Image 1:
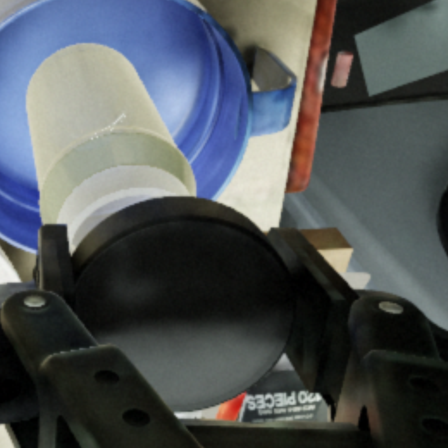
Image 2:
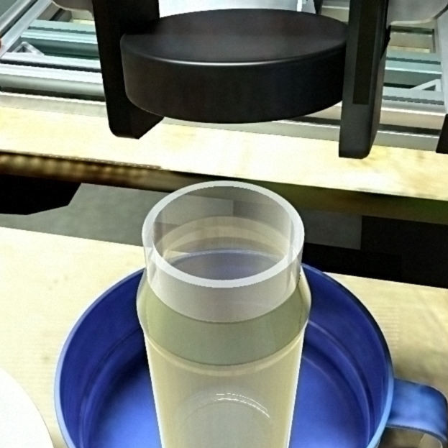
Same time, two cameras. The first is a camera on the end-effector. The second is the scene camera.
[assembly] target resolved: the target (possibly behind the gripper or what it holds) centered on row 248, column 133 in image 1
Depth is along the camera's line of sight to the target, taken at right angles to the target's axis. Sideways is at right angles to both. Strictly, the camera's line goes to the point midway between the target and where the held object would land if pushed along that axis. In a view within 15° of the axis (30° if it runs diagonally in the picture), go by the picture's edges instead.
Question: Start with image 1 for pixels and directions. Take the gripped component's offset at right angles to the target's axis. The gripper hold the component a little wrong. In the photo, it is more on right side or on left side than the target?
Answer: Right side

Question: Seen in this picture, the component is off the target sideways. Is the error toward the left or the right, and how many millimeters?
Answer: Toward the right, 4.5 mm

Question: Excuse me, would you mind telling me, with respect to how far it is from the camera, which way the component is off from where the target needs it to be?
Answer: Too near the camera

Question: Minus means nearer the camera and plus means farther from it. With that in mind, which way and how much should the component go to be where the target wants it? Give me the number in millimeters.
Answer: +10.4 mm

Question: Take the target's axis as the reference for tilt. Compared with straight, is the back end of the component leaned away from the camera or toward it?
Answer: Toward the camera
